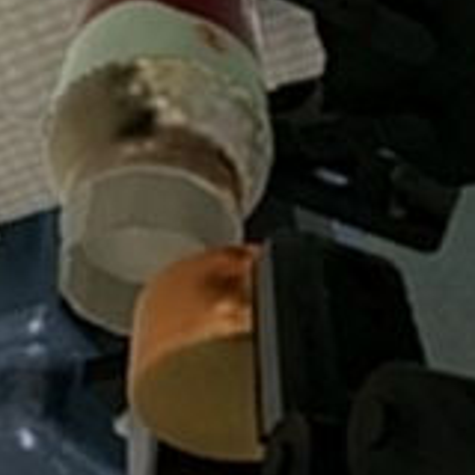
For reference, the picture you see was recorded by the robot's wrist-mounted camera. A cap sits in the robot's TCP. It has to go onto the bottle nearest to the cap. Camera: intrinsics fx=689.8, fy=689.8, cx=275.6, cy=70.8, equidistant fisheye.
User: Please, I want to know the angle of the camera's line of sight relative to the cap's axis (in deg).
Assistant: 48
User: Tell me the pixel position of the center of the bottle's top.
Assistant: [147, 285]
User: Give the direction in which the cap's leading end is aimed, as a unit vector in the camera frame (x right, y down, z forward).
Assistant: [-0.06, -0.46, 0.89]
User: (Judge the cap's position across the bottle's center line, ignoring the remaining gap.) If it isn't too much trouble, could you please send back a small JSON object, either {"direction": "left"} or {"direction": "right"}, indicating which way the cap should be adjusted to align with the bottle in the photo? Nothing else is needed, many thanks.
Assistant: {"direction": "left"}
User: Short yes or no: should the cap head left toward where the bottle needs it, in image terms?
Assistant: Yes
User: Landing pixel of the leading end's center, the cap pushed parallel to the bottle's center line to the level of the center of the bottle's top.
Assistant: [243, 293]
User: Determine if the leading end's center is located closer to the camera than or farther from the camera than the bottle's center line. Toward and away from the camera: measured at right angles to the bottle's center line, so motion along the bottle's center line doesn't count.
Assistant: farther
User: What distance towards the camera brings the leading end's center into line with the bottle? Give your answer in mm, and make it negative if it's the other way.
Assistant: 2
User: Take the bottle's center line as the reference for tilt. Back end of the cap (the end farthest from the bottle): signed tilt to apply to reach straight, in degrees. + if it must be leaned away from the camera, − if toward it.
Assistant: 5°
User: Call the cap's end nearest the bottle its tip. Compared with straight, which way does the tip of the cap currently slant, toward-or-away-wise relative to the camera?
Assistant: Away from the camera
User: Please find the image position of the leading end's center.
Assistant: [245, 324]
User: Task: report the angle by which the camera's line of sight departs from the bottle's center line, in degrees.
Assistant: 50
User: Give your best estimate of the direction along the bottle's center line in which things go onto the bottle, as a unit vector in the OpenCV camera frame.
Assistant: [-0.07, -0.54, 0.84]
